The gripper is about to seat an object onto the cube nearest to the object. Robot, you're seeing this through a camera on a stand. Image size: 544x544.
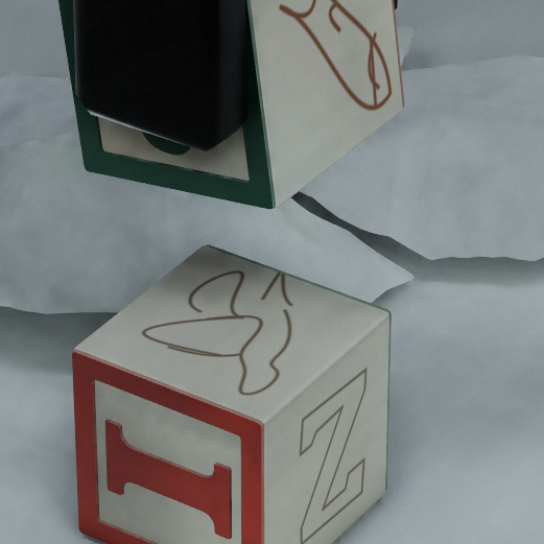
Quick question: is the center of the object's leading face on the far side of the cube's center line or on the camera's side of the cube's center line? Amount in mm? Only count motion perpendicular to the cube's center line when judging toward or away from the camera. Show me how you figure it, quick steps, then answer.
Leading end at [245, 140], cube at [232, 329]
Gap along the axis ≈ 21.6 mm
Pushed straight on, it lands at [246, 281]
Its miss has a component of 47.6 px away from the camera
Scale that way ≈ 4.25 px/mm
Offset = 47.6 / 4.25 = 11.2 mm
Final answer: far side, 11.2 mm
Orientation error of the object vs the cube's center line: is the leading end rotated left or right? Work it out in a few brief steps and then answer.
Leading end at [245, 140]
10 mm back along its center line: [236, 69]
If it were straight, that would be at [245, 72]
The difference has a component of 8.7 px left
At about 7.9 px/mm, that's 8.7 / 7.9 = 1.1 mm
Its upper end leans asin(1.1 / 10) = 6° that way, so its leading end points right
Final answer: right
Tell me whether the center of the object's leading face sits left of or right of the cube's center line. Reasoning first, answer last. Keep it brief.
Leading end at [245, 140], cube at [232, 329]
Gap along the axis ≈ 21.6 mm
Pushed straight on, it lands at [246, 281]
Its miss has a component of 14.1 px right
Scale that way ≈ 7.68 px/mm
Offset = 14.1 / 7.68 = 1.8 mm
Final answer: right
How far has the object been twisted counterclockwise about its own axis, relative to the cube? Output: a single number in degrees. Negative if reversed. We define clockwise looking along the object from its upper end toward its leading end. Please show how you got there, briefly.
Across its leading end, its midline runs from [152, 122] to [342, 159]
Matched to the cube, that would run from [152, 122] to [342, 159]
So it's rolled about 0°
Final answer: 0
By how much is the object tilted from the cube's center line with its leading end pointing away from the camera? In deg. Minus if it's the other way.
-5
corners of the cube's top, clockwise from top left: [68, 349], [205, 241], [394, 309], [262, 424]
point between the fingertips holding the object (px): [242, 64]
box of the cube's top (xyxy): [68, 241, 394, 424]
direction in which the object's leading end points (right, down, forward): [0.11, 0.86, 0.49]
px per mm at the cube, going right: 7.8
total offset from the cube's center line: 11.3 mm
